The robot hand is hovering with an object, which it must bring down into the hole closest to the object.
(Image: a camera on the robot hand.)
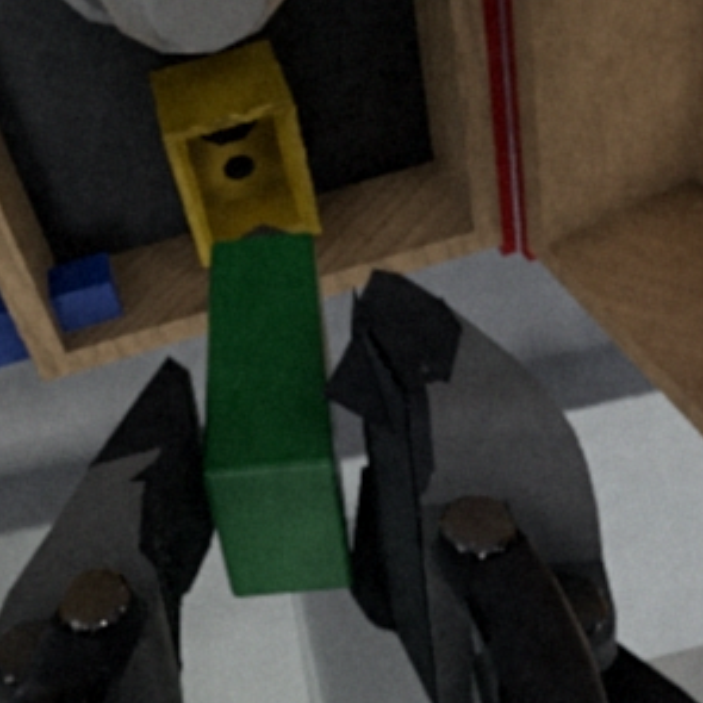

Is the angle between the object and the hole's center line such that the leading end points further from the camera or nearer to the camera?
Further
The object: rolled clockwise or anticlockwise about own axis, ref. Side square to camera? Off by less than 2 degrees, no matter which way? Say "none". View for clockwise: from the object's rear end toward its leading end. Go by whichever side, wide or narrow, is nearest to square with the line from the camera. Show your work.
Across its leading end, its midline runs from [243, 269] to [295, 263]
Square to the camera, that would run from [243, 267] to [295, 265]
So it's rolled about 6° anticlockwise
Final answer: Anticlockwise
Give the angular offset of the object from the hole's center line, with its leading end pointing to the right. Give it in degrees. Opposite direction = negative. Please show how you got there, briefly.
Leading end at [269, 266]
50 mm back along its center line: [278, 494]
If it were straight, that would be at [341, 496]
The difference has a component of 59.4 px to the left
At about 6.64 px/mm, that's 59.4 / 6.64 = 8.9 mm
Its rear end leans asin(8.9 / 50) = 10° that way, so its leading end points to the right
Final answer: 10
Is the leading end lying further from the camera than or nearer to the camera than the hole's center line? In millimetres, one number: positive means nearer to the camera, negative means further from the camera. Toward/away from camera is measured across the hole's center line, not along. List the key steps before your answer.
Leading end at [269, 266], hole at [246, 187]
Gap along the axis ≈ 23.1 mm
Pushed straight in, it lands at [245, 189]
Its miss has a component of 1.7 px further from the camera
Scale that way ≈ 3.61 px/mm
Offset = 1.7 / 3.61 = 0.5 mm
Final answer: -0.5
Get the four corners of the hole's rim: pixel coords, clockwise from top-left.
[177, 141], [283, 111], [309, 228], [212, 257]
